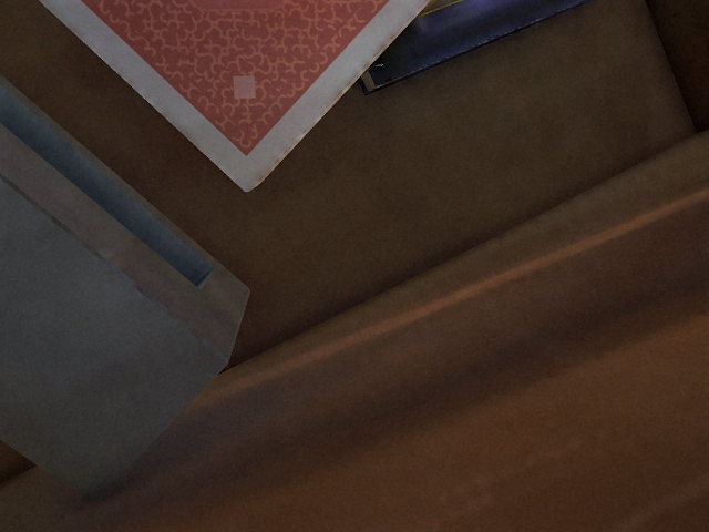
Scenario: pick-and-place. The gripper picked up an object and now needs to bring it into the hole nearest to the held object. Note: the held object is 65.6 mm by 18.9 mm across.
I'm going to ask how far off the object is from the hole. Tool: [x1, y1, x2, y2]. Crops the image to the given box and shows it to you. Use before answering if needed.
[0, 0, 430, 430]
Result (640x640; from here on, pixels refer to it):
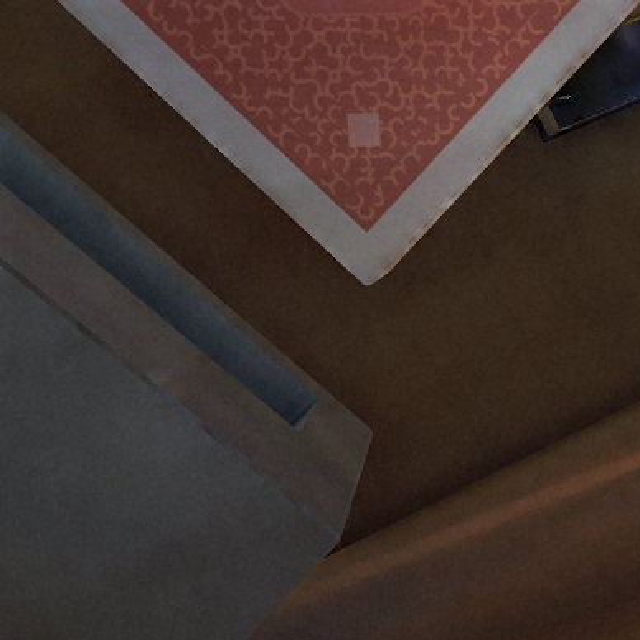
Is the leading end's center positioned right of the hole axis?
no
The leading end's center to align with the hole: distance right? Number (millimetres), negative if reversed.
6.2
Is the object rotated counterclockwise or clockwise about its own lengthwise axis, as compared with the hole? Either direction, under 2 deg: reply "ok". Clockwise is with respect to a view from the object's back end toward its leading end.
clockwise
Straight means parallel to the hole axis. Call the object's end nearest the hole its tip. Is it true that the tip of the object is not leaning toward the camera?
Yes
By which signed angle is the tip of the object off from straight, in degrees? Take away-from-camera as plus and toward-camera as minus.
+2°
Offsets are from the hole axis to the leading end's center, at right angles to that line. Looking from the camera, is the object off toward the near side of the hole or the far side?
Near side
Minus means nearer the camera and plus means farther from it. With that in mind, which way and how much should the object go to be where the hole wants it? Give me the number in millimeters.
+3.0 mm
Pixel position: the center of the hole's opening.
(142, 272)
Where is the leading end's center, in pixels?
(209, 126)
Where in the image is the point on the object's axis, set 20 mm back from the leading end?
(299, 22)
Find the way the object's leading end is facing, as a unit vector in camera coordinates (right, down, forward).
[-0.70, 0.70, 0.15]
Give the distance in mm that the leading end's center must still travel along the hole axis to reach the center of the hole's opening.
24.7 mm
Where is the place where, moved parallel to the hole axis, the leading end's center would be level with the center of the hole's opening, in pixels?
(102, 249)
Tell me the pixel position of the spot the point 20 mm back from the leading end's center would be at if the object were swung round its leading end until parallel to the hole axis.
(299, 23)
